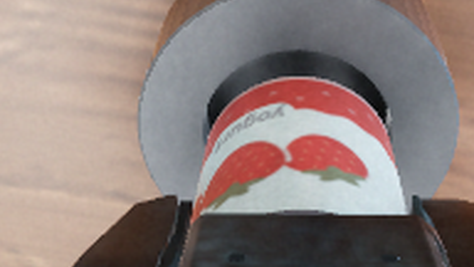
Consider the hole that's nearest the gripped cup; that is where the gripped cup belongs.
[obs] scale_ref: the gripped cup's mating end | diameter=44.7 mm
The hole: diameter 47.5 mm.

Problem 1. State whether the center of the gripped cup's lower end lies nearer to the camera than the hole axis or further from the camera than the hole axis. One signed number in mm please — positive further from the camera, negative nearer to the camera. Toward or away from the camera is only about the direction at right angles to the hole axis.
0.1
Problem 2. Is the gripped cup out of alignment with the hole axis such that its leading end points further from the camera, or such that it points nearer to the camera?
Further
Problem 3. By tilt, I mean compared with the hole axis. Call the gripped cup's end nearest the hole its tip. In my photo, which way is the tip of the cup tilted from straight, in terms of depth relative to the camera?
Away from the camera
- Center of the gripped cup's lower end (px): (298, 160)
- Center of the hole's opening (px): (296, 136)
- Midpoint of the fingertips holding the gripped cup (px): (299, 246)
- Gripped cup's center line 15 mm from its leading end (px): (298, 192)
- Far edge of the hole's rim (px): (296, 212)
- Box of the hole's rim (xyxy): [202, 50, 391, 212]
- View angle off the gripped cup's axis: 28.5°
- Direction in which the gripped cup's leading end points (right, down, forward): [0.03, -0.49, 0.87]
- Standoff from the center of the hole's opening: 11.0 mm
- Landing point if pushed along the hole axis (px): (298, 136)
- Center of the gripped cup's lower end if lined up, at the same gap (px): (296, 160)
